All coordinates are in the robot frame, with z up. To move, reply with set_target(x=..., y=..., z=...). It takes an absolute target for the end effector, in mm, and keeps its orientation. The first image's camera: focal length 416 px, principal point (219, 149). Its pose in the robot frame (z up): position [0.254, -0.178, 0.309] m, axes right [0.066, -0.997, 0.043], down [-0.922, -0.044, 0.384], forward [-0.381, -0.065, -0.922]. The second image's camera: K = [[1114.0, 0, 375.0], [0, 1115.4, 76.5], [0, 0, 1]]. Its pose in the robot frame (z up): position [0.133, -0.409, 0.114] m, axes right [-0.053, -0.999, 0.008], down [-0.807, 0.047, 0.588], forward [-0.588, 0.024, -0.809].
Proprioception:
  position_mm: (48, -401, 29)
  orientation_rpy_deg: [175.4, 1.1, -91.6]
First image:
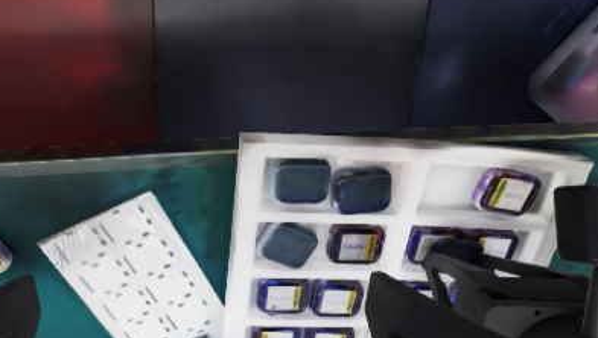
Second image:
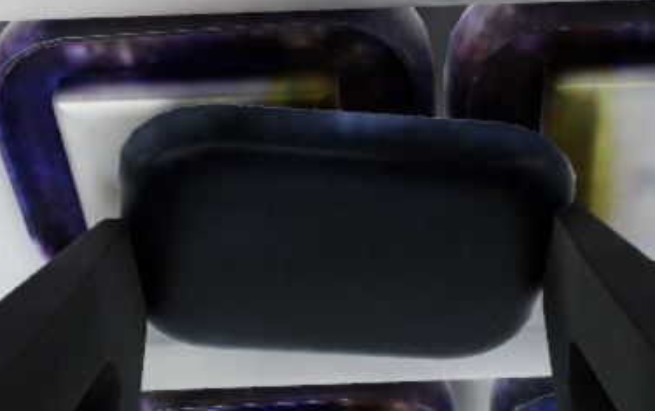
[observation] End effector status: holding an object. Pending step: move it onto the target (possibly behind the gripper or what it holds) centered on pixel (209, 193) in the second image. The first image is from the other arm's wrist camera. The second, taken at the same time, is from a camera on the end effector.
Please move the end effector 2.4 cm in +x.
set_target(x=72, y=-401, z=29)
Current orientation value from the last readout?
[175.4, 1.1, -91.6]
